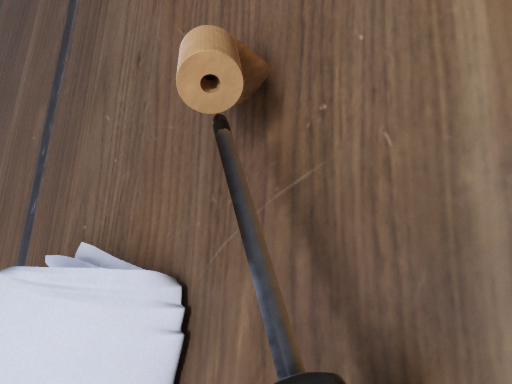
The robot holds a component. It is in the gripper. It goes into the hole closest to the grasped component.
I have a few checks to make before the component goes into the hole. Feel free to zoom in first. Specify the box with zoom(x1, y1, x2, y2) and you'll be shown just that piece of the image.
zoom(140, 50, 270, 180)
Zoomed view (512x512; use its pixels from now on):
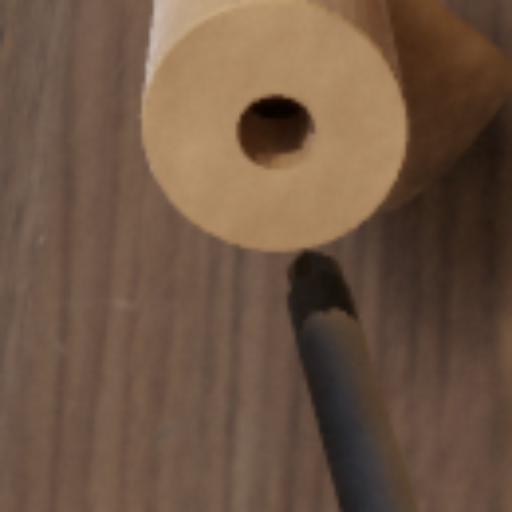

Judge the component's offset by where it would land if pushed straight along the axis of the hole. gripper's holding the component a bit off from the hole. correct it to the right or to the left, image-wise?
to the left

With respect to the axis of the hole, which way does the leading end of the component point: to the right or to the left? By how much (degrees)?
left, 7 deg

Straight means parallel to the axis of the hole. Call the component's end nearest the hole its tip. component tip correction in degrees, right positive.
7

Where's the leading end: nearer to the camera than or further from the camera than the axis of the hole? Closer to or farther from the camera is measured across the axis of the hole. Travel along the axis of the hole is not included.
further

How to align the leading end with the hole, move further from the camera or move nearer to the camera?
nearer

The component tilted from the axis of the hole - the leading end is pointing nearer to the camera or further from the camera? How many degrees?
nearer, 7 deg

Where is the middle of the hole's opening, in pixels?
(276, 133)

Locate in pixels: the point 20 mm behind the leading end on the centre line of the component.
(341, 379)

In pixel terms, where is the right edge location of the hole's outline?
(315, 131)

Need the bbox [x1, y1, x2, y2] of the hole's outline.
[237, 95, 315, 169]

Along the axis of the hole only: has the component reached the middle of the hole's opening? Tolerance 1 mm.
no

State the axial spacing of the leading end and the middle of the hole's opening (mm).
10.0 mm

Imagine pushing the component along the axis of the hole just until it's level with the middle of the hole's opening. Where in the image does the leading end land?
(304, 215)

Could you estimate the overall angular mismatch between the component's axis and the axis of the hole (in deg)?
10 deg

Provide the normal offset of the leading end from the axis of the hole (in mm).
9.7 mm
